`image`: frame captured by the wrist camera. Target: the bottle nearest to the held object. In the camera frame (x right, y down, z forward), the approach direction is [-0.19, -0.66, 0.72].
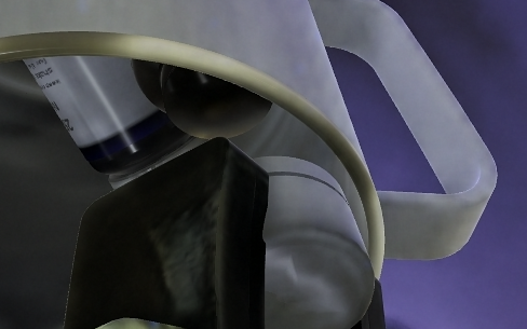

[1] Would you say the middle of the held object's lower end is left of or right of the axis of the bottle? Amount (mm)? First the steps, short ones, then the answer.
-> Leading end at [260, 225], bottle at [219, 96]
Gap along the axis ≈ 28.4 mm
Pushed straight on, it lands at [230, 84]
Its miss has a component of 12.7 px right
Scale that way ≈ 7.02 px/mm
Offset = 12.7 / 7.02 = 1.8 mm
So: right, 1.8 mm
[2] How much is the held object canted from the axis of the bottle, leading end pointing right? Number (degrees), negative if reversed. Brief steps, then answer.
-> Leading end at [260, 225]
10 mm back along its center line: [278, 283]
If it were straight, that would be at [274, 287]
The difference has a component of 5.3 px right
At about 8.88 px/mm, that's 5.3 / 8.88 = 0.6 mm
Its back end leans asin(0.6 / 10) = 3° that way, so its leading end points left
So: -3
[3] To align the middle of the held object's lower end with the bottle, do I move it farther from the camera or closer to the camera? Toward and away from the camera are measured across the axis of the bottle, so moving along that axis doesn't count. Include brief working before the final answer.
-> Leading end at [260, 225], bottle at [219, 96]
Gap along the axis ≈ 28.4 mm
Pushed straight on, it lands at [230, 84]
Its miss has a component of 9.7 px closer to the camera
Scale that way ≈ 5.56 px/mm
Offset = 9.7 / 5.56 = 1.7 mm
So: farther
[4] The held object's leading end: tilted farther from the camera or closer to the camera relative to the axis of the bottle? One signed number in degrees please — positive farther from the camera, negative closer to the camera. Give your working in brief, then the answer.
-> If it were straight, the held object would be seen about 46° from end-on
It's seen about 43° from end-on
Its back end leans 46 - 43 = 3° closer to the camera, so its leading end points farther from the camera
So: +3
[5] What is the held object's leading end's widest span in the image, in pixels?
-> 178 px
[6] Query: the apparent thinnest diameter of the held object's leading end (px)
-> 129 px
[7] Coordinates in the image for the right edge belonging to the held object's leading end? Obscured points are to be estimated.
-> [346, 203]
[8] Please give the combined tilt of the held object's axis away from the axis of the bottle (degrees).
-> 5 deg
